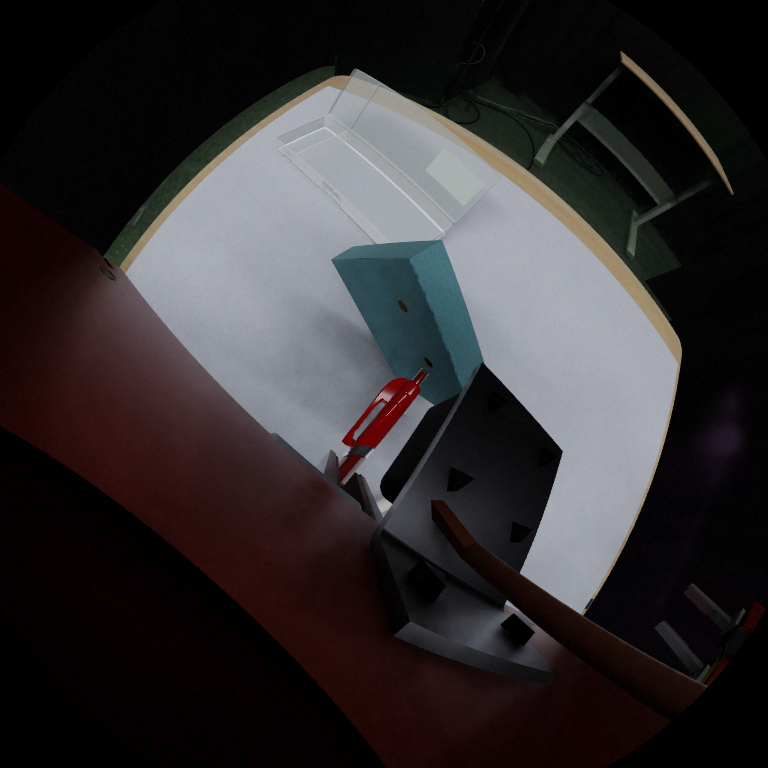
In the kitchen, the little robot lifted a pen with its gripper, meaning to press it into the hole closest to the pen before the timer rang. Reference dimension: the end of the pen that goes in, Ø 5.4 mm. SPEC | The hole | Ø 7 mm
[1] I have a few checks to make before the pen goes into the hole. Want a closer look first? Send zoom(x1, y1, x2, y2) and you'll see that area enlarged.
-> zoom(370, 340, 470, 440)
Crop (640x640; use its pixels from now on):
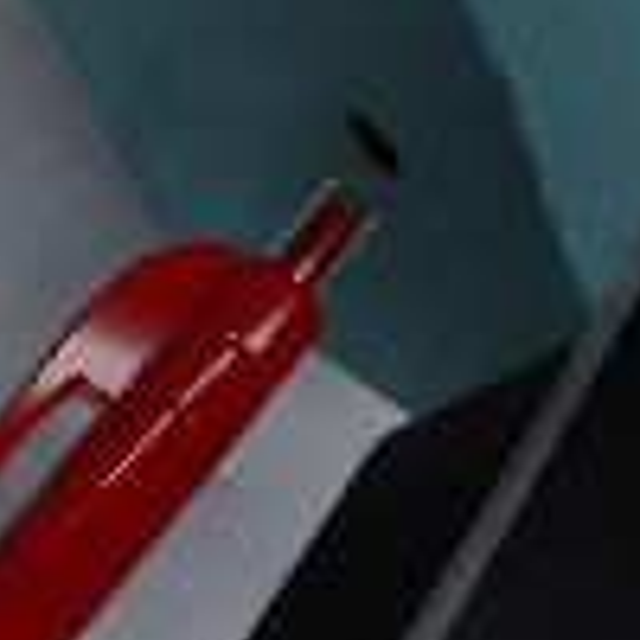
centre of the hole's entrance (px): [374, 144]
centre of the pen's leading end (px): [359, 192]
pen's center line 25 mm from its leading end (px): [191, 401]
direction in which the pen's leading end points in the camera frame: [0.62, -0.73, 0.30]
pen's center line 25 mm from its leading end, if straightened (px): [142, 362]
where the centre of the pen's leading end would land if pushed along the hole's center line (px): [397, 162]
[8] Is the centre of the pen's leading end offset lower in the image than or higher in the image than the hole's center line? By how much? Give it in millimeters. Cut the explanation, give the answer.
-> lower, 3 mm
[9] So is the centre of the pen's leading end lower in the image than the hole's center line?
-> yes
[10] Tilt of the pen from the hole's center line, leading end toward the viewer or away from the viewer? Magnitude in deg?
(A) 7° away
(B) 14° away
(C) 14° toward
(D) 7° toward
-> A
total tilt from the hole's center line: 14°
